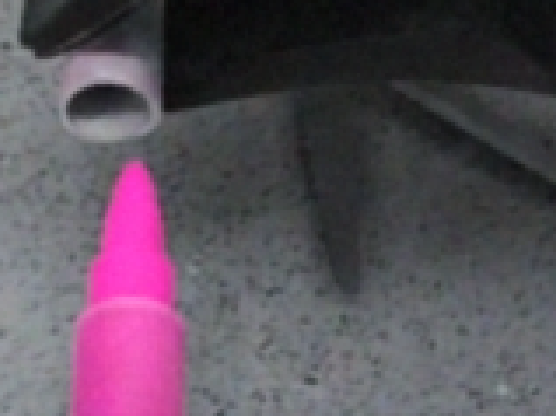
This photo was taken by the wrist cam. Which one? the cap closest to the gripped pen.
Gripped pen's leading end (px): x=135, y=164
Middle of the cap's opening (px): x=108, y=112
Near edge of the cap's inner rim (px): x=109, y=82
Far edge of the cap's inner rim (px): x=108, y=139
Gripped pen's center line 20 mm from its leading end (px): x=132, y=289
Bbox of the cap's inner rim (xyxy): [66, 82, 150, 138]
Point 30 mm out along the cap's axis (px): x=101, y=292
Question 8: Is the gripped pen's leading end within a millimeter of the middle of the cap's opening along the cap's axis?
No
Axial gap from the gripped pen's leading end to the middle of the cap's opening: 9.5 mm
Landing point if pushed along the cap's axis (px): x=137, y=109
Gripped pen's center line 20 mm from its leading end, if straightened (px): x=132, y=287
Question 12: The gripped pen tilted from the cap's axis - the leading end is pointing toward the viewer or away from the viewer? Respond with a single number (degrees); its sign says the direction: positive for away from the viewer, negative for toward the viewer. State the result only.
-1.3
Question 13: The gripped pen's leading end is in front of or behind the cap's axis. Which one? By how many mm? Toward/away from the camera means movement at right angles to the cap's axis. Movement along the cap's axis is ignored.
In front, 0.9 mm
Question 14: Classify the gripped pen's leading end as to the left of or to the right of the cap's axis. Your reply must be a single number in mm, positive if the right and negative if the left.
4.2
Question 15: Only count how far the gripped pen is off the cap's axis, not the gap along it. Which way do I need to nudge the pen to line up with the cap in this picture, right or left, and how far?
Left, 4.2 mm
